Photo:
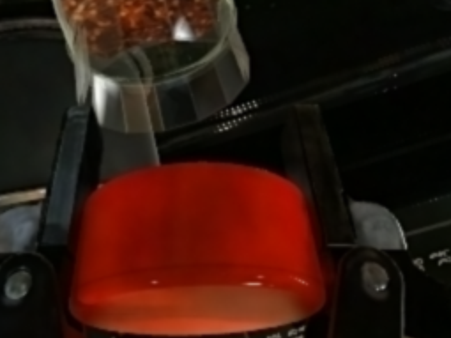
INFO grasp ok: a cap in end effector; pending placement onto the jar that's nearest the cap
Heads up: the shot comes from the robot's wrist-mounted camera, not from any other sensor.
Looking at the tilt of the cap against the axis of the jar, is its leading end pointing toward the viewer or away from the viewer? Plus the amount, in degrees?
away, 9.8°
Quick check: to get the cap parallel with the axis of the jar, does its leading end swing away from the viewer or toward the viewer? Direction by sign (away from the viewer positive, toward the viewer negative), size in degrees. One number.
-9.8
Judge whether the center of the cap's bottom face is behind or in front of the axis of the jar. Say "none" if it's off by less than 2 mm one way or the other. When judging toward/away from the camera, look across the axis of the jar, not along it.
behind
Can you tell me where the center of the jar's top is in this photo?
(168, 92)
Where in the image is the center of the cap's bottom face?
(194, 215)
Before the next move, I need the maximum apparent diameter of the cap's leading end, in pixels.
220 px
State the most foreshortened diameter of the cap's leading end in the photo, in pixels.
89 px
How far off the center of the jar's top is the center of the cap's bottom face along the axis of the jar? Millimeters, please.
33.1 mm
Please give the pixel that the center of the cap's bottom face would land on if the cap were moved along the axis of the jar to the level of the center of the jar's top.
(168, 106)
